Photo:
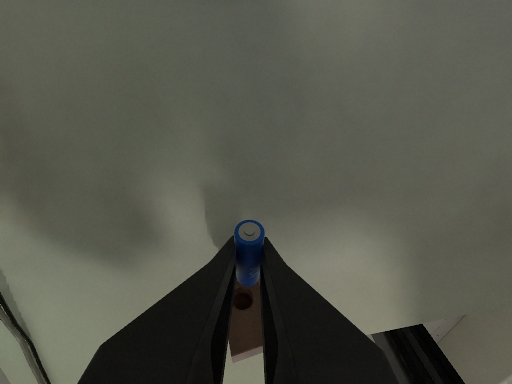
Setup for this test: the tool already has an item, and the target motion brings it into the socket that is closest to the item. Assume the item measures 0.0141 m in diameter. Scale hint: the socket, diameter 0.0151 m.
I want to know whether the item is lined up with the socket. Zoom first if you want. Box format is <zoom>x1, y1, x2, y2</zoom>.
<zoom>170, 210, 300, 340</zoom>
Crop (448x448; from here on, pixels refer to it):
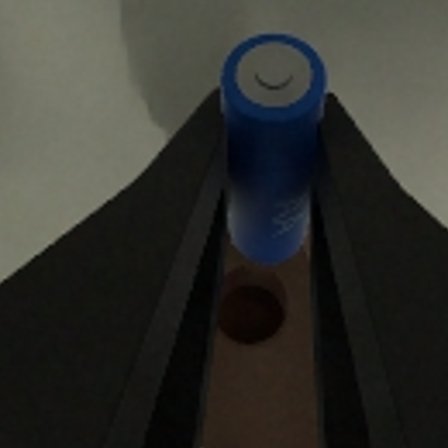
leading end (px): [268, 226]
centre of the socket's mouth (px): [250, 303]
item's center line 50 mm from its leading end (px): [274, 70]
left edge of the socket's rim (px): [212, 302]
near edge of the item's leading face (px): [267, 266]
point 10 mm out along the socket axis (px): [250, 285]
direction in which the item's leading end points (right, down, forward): [-0.04, 0.70, 0.72]
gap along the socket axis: 25.6 mm
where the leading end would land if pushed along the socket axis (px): [265, 277]
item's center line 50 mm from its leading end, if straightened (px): [277, 68]

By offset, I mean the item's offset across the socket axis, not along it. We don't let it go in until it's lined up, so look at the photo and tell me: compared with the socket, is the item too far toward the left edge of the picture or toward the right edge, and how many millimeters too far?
Toward the right edge, 3.0 mm

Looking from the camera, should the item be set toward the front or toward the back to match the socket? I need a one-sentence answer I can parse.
It should be set toward the front.

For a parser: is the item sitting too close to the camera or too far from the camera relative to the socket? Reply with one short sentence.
It is too far from the camera.

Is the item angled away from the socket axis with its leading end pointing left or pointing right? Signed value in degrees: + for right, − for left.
0
